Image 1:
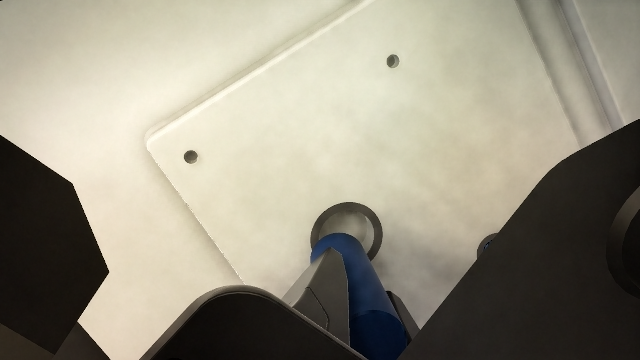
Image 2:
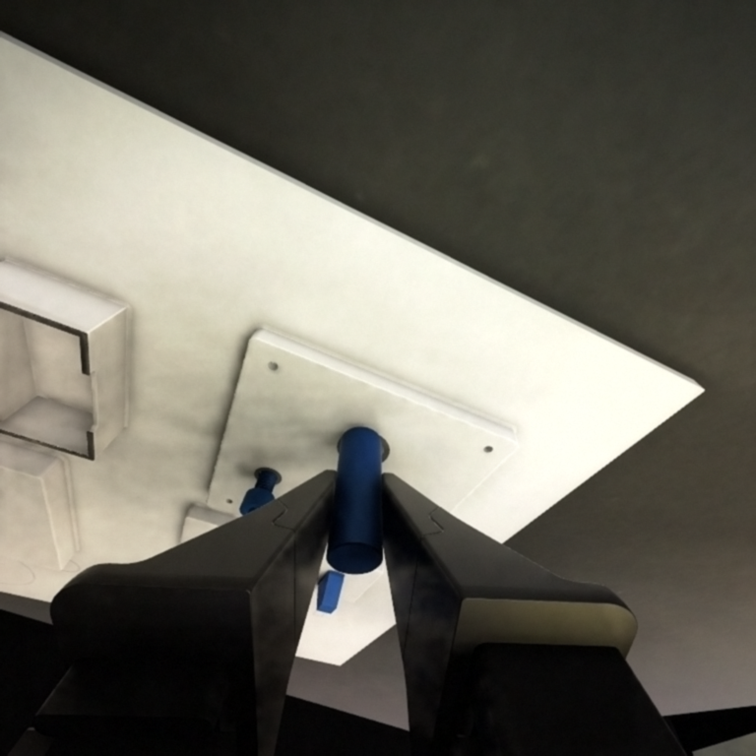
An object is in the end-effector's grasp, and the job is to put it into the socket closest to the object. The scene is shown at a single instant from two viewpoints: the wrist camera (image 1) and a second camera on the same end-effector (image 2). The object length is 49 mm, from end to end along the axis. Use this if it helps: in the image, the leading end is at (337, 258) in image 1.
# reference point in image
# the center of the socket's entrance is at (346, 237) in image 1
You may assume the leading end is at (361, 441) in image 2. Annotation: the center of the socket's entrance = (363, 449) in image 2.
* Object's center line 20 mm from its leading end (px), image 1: (348, 287)
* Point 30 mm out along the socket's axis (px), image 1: (375, 278)
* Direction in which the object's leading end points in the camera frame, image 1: [-0.11, -0.25, 0.96]
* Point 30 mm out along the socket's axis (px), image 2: (355, 514)
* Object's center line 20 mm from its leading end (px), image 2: (358, 480)
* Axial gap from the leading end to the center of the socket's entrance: 0.15 cm
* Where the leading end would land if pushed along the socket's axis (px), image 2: (361, 438)
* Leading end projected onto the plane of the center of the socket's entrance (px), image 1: (336, 256)

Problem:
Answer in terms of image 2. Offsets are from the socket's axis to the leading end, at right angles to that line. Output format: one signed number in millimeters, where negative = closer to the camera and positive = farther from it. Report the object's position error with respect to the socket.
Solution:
-6.3

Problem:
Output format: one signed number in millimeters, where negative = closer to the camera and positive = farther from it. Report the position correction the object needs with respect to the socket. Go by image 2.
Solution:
6.3

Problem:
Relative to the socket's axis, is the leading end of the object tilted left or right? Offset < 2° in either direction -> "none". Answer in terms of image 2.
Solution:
Left

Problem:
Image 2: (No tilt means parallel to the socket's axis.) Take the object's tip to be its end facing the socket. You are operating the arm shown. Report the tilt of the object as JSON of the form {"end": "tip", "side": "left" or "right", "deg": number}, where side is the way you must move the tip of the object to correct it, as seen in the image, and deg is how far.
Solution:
{"end": "tip", "side": "right", "deg": 3.2}

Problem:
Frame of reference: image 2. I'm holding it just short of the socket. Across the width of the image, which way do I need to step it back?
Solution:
To the right.

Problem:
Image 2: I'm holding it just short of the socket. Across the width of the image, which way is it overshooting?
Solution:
To the left.

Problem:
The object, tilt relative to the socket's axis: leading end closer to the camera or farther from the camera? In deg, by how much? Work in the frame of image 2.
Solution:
3.2° farther

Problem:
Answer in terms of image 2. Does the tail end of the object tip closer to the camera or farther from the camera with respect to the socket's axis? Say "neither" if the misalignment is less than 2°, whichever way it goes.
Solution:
Closer

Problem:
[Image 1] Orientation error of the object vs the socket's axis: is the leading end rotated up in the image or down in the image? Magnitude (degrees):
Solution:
0.3° up
